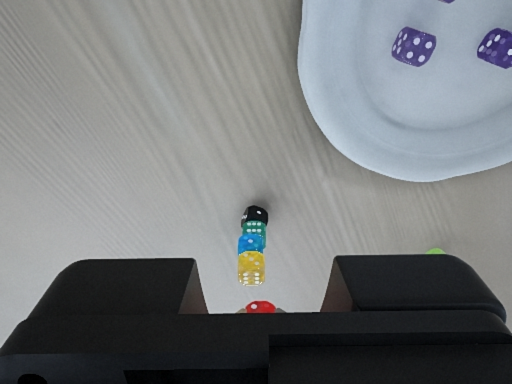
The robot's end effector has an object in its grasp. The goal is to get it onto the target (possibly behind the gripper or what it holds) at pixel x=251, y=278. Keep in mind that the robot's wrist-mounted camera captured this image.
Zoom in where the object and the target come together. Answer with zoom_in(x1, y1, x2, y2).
zoom_in(210, 250, 310, 350)
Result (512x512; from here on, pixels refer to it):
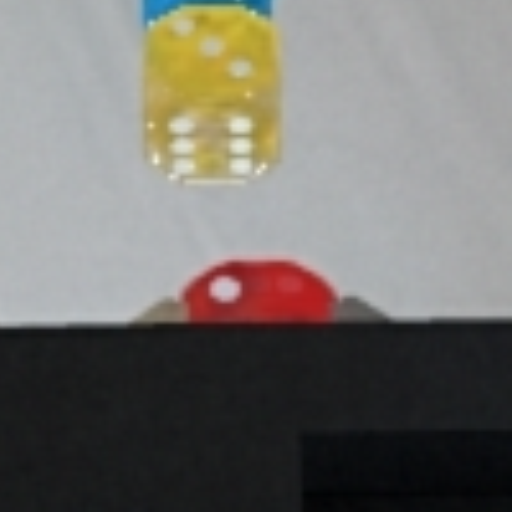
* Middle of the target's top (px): (211, 146)
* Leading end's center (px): (257, 306)
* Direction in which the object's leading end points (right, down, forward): [-0.01, -0.50, 0.86]
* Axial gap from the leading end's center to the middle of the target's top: 19 mm
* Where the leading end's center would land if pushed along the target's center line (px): (255, 144)
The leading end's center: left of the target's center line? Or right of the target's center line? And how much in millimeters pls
Right, 4 mm
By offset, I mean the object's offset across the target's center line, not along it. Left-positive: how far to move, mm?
4 mm
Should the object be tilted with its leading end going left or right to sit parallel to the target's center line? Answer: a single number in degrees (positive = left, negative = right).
0
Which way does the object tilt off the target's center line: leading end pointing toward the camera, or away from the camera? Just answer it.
Away
